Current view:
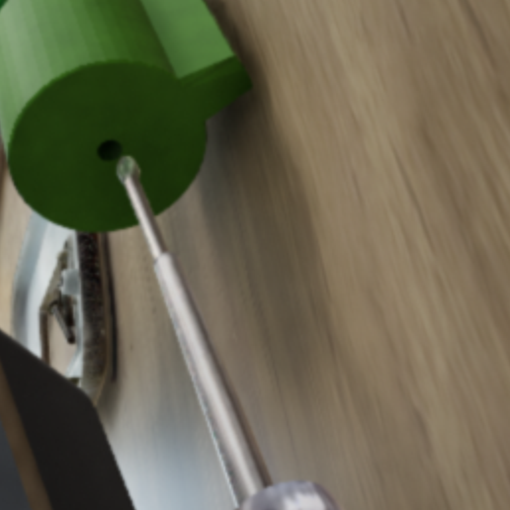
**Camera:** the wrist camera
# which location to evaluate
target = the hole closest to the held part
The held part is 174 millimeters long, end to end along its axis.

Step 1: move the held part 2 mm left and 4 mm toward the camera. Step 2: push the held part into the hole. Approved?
Not yet. That move goes the wrong way. Shift the held part 2 mm left and 4 mm away from the camera. Then slide it straight in.
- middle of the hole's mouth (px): [109, 150]
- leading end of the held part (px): [125, 162]
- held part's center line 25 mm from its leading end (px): [154, 237]
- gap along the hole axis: 12 mm
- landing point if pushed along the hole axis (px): [114, 131]
